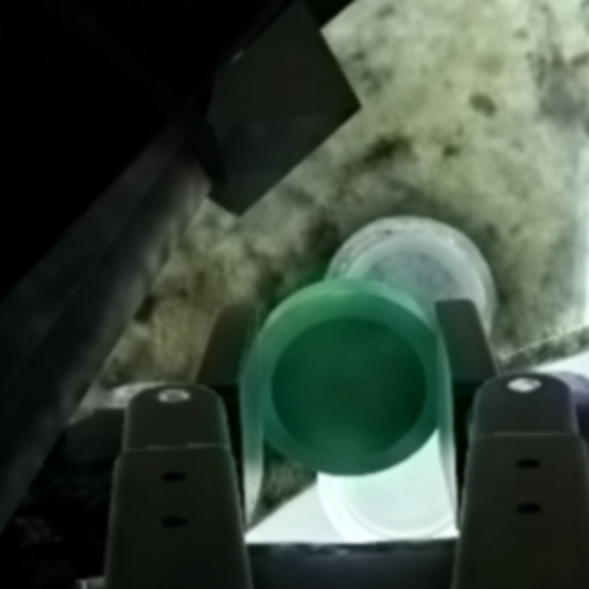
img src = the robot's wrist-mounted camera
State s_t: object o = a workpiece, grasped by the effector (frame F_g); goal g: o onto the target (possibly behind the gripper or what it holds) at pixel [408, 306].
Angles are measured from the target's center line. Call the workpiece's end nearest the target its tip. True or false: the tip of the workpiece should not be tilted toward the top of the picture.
True
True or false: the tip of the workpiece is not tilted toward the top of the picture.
False
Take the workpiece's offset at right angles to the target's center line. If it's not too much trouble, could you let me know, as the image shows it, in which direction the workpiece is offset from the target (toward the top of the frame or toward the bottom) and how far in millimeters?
Toward the bottom of the frame, 8.3 mm
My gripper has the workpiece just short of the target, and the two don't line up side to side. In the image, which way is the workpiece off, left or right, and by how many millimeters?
Left, 10.2 mm
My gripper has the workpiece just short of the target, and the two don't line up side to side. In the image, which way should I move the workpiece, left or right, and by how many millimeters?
Right, 10.2 mm
